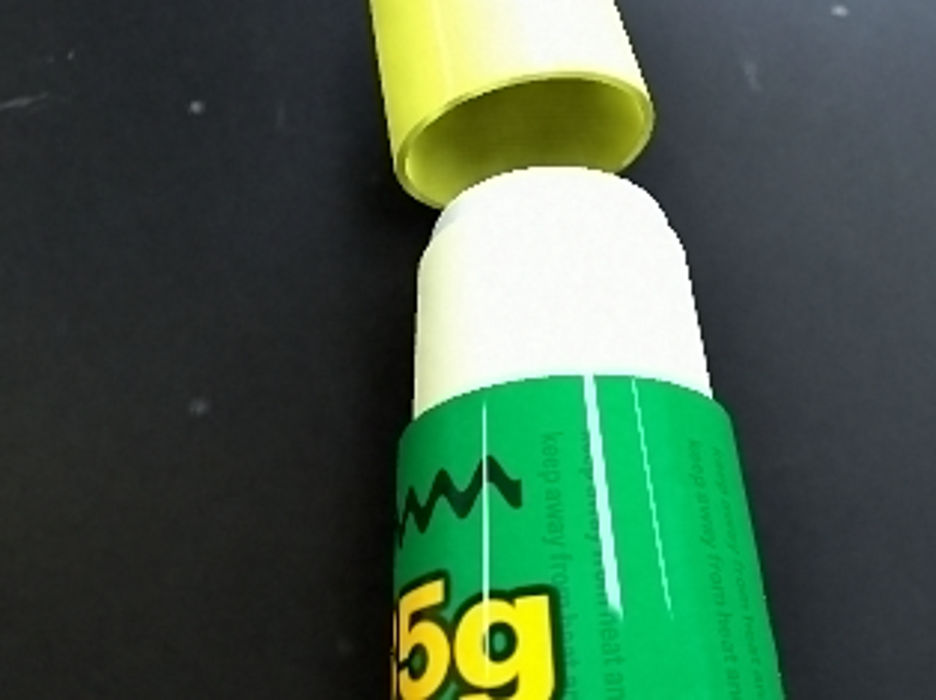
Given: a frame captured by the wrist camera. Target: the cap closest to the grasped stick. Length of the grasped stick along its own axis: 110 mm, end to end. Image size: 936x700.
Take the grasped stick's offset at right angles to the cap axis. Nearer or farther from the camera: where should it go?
farther

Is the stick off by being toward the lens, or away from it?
Toward the lens, 2 mm.

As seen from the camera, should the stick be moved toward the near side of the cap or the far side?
far

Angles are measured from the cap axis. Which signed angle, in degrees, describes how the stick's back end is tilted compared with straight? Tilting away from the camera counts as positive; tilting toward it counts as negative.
-13°

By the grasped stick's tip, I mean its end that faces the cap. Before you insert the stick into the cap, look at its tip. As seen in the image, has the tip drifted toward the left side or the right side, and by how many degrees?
The right side, 8 degrees

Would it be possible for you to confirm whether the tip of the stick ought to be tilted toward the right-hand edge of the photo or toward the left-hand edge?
It ought to be tilted toward the left-hand edge.

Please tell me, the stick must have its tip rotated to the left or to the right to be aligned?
To the left.
